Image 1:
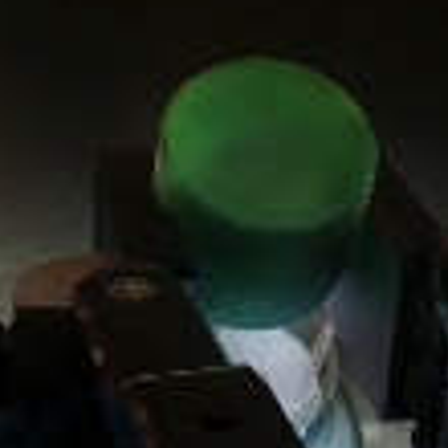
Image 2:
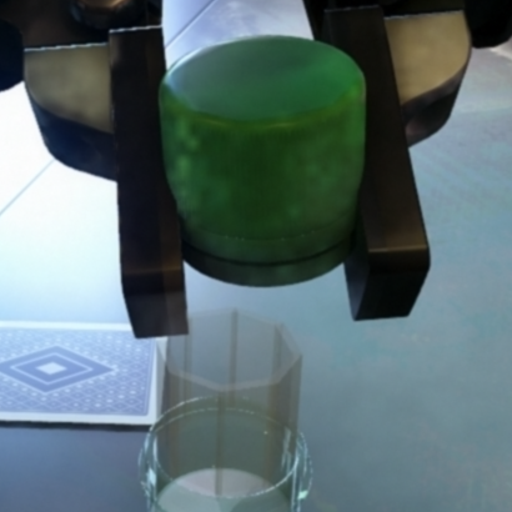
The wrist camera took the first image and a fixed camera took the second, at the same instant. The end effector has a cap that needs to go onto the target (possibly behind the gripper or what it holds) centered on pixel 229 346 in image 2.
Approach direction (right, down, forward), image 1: [0.05, 0.47, 0.88]
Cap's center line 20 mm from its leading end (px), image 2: (261, 96)
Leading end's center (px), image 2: (264, 229)
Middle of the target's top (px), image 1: (267, 309)
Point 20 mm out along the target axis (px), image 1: (280, 246)
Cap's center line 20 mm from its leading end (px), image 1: (267, 152)
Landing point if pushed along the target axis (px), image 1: (236, 306)
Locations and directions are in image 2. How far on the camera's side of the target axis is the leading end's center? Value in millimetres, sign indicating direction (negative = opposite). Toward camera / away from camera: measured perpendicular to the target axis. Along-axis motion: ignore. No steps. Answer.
0.4
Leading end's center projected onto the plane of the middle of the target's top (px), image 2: (259, 349)
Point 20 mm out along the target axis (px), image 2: (232, 222)
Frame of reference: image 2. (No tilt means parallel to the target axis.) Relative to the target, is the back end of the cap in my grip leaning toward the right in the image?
No
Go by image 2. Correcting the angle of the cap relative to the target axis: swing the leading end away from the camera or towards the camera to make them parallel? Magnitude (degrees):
Towards, 6°
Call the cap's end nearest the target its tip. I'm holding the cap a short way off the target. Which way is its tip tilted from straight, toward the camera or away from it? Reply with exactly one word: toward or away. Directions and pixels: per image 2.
away
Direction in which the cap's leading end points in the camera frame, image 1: [-0.02, 0.56, 0.83]
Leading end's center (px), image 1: (246, 245)
